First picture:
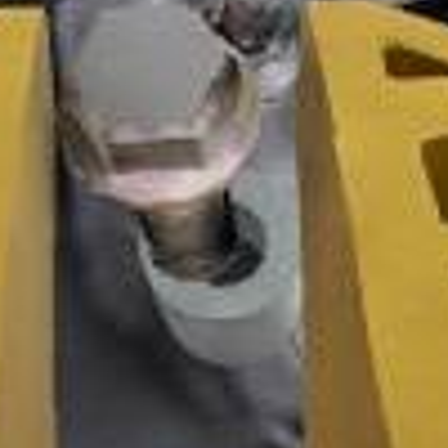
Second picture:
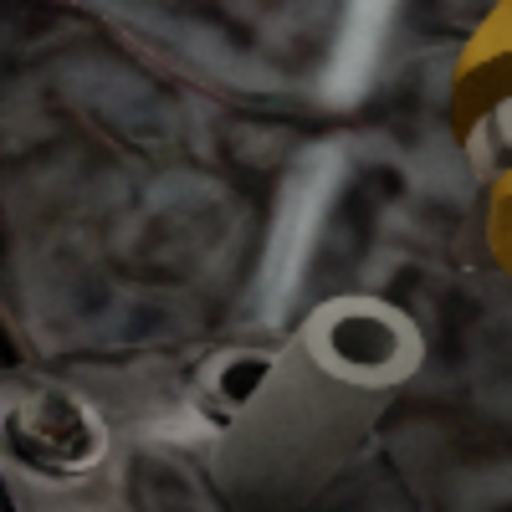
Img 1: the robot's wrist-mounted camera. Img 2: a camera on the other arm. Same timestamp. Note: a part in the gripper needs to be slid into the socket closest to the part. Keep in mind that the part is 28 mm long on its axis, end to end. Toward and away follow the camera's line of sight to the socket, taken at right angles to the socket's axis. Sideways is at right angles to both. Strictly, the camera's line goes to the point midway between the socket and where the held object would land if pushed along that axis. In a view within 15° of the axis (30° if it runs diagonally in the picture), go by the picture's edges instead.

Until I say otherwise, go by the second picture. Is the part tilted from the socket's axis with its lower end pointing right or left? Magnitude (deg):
Unclear from this view: probably between 5° left and 24° right. I'd look again from closer, or from another side.
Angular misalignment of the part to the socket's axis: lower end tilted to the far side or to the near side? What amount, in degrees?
Hard to tell from this view: probably between 10° to the near side and 18° to the far side. I'd look again from closer, or from another side.
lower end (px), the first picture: (193, 246)
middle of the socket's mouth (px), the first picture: (221, 241)
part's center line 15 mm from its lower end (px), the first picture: (173, 161)
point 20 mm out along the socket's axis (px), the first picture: (212, 188)
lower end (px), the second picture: (481, 254)
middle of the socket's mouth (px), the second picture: (363, 340)
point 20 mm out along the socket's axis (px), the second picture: (437, 246)
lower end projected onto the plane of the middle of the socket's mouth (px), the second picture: (403, 350)
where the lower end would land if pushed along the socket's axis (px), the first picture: (206, 292)
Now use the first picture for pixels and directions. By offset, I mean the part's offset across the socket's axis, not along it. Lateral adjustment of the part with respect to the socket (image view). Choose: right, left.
Right
